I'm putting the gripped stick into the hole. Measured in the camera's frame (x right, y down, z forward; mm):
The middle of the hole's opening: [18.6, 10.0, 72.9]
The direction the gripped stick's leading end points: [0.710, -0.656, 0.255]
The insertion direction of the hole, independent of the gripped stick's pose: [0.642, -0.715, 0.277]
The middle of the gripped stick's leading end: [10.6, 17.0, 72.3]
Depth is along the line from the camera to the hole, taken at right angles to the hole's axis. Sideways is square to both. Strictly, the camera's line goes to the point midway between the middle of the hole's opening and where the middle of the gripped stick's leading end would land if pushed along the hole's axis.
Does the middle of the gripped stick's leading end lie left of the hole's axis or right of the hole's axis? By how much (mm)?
left, 1.9 mm
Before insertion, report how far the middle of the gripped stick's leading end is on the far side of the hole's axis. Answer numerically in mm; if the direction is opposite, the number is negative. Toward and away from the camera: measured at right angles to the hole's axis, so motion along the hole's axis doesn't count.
1.9
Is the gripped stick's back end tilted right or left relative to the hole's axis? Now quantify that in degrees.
left, 5 deg
